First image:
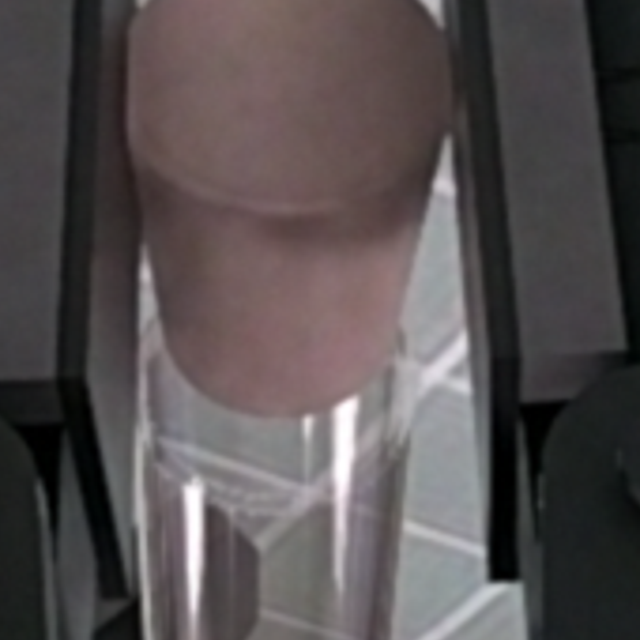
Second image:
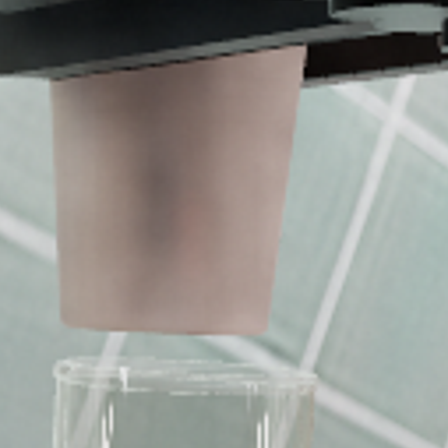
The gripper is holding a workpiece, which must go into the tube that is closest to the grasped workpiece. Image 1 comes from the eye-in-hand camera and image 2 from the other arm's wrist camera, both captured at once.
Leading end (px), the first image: (278, 321)
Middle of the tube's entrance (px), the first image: (273, 377)
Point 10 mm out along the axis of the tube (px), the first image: (274, 298)
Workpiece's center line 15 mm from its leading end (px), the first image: (282, 193)
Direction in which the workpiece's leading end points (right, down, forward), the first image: [0.00, 0.53, 0.85]
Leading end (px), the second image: (163, 331)
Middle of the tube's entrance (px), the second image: (186, 368)
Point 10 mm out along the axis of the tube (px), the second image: (194, 229)
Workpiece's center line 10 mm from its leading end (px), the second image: (169, 194)
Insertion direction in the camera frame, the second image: [-0.05, 0.98, 0.18]
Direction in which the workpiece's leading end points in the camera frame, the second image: [-0.04, 0.99, 0.17]
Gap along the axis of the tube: 2.5 mm
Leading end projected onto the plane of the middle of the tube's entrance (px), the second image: (161, 365)
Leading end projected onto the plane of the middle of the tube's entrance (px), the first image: (278, 340)
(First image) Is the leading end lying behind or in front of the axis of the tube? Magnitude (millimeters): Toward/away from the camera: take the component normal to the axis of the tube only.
Behind, 2.8 mm
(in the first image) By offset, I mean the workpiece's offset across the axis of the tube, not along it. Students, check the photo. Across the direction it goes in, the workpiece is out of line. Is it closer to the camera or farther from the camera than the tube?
Farther
